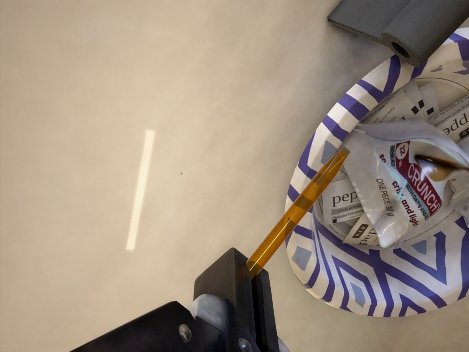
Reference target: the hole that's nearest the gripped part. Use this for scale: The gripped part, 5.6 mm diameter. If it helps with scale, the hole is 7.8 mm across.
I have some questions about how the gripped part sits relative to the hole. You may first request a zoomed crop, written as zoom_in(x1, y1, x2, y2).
zoom_in(199, 0, 469, 270)
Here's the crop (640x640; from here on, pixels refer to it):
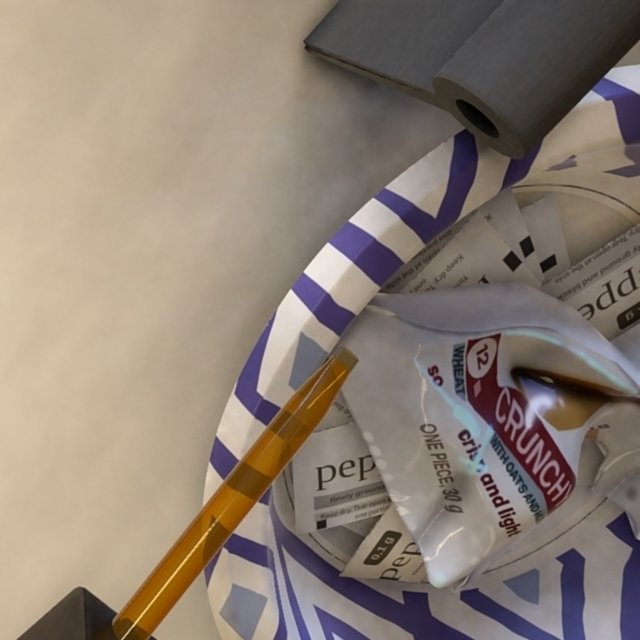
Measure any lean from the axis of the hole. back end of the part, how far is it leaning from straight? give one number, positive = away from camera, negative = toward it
-12°
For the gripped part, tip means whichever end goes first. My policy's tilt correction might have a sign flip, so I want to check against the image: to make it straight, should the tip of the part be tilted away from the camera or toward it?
The tip should be tilted toward the camera.
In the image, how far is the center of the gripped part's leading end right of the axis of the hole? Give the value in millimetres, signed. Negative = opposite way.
10.0
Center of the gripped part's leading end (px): (350, 353)
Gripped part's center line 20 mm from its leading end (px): (263, 461)
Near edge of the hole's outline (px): (482, 112)
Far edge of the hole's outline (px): (473, 124)
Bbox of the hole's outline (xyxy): [455, 99, 499, 138]
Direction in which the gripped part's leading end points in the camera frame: [0.62, -0.78, 0.00]
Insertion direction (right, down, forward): [0.66, -0.72, -0.21]
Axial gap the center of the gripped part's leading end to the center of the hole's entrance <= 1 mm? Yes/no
No
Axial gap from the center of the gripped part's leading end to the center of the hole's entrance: 34.6 mm
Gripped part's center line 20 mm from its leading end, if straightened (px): (253, 452)
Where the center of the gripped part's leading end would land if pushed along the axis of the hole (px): (533, 166)
